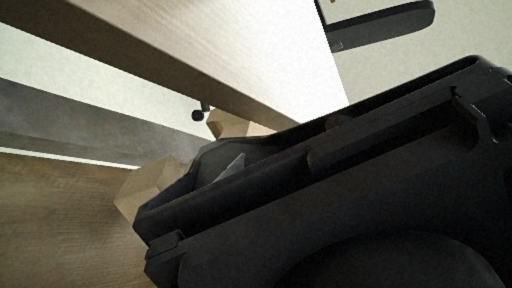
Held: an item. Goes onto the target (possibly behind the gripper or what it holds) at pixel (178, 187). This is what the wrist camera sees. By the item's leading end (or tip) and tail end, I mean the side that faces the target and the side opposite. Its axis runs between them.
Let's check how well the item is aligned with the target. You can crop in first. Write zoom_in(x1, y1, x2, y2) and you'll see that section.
zoom_in(60, 48, 300, 288)
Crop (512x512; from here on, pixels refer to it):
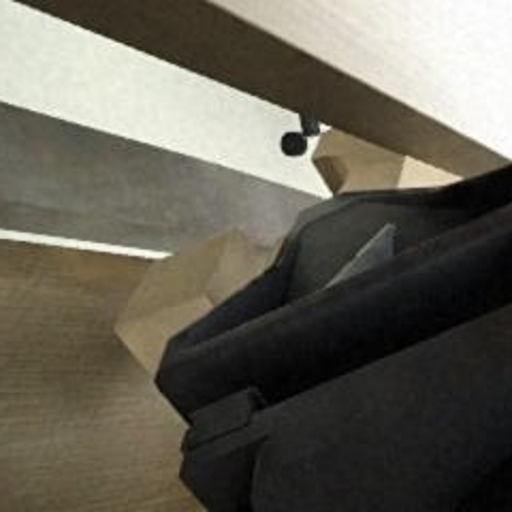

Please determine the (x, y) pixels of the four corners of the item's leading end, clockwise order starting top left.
(321, 131), (375, 219), (329, 382), (257, 282)

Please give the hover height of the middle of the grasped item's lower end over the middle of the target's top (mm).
33.3

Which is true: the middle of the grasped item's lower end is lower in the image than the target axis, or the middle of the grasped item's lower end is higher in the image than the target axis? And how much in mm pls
5.9 mm higher

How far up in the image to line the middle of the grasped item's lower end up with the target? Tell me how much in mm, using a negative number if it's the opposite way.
-5.9

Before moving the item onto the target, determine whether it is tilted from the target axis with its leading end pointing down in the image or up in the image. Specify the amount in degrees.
1° up

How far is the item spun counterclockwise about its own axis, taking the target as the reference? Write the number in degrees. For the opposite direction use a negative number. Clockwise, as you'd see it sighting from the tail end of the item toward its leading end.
0

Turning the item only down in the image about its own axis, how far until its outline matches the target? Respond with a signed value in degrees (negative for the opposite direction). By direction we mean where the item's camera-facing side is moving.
0

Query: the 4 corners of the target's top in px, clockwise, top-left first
(238, 223), (293, 300), (266, 377), (203, 295)

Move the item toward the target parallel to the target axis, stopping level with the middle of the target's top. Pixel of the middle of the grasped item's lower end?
(209, 289)

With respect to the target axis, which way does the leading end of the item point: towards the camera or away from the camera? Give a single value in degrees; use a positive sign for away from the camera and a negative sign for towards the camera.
0

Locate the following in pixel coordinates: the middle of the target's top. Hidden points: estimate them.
(251, 298)

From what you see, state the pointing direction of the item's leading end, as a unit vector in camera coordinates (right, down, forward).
[-0.88, 0.32, 0.34]

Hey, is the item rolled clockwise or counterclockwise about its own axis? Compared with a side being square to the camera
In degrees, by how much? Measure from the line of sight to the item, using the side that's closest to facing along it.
29° counterclockwise

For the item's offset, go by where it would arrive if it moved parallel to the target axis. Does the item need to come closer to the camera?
No.

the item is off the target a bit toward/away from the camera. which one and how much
toward, 17.0 mm

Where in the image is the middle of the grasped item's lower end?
(325, 246)
